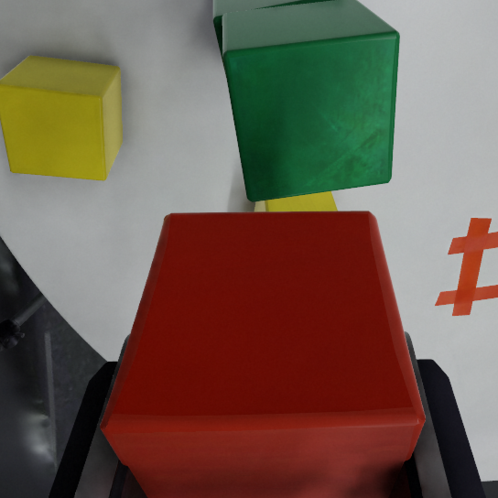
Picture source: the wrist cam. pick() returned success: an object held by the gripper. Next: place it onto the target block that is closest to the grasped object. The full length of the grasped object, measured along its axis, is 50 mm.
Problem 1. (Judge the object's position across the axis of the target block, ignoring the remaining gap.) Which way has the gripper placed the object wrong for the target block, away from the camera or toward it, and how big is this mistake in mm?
Away from the camera, 23 mm.
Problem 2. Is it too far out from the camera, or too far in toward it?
Too far out from the camera, 23 mm.
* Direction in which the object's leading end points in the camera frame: [-0.01, -0.65, 0.76]
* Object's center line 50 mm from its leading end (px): [268, 485]
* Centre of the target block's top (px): [317, 126]
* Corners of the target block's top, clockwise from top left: [222, 52], [401, 30], [392, 184], [247, 205]
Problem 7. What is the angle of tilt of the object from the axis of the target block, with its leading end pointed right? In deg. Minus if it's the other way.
7
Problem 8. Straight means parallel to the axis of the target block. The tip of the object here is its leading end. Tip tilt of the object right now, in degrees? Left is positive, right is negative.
-7°
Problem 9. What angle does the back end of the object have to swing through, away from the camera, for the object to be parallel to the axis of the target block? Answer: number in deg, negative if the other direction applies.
-4
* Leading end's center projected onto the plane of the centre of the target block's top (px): [262, 204]
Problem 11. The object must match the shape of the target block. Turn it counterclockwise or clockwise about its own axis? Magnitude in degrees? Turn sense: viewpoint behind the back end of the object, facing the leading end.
Counterclockwise, 4 deg
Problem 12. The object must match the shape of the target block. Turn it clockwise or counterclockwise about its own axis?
Counterclockwise
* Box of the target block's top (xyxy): [222, 30, 401, 205]
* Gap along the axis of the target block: 36 mm
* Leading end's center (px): [273, 278]
